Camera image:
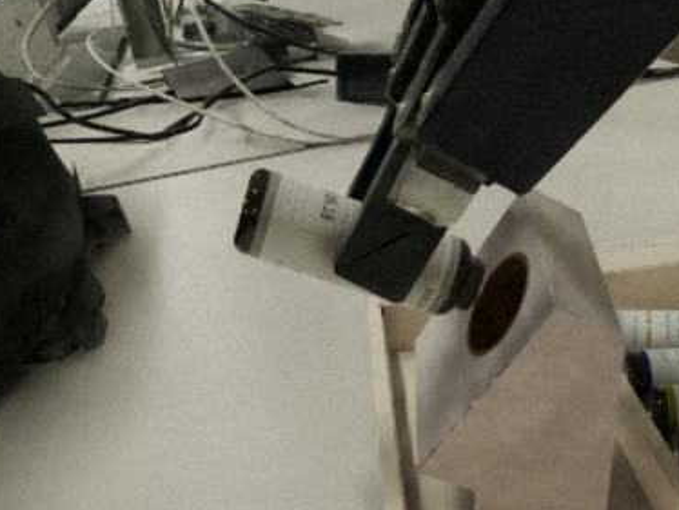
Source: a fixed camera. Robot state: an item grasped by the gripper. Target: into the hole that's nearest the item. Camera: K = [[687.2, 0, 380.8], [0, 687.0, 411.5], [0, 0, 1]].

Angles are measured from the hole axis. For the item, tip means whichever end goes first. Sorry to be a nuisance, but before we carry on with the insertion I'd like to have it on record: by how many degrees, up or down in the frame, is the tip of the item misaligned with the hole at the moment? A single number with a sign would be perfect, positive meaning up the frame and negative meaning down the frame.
+5°
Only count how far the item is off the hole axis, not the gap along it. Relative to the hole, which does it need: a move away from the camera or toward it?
toward
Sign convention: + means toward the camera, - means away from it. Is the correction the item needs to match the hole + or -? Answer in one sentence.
The correction is +.
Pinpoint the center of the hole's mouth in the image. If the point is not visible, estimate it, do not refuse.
(496, 304)
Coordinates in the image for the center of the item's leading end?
(472, 285)
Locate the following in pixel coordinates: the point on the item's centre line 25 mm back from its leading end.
(393, 258)
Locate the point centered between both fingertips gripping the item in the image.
(366, 260)
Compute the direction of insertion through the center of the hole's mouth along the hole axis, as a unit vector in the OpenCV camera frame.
[0.89, 0.33, 0.31]
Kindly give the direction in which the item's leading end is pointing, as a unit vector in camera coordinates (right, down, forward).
[0.93, 0.25, 0.25]
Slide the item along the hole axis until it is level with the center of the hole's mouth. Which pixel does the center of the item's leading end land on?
(492, 294)
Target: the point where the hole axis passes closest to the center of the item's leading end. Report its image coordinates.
(476, 295)
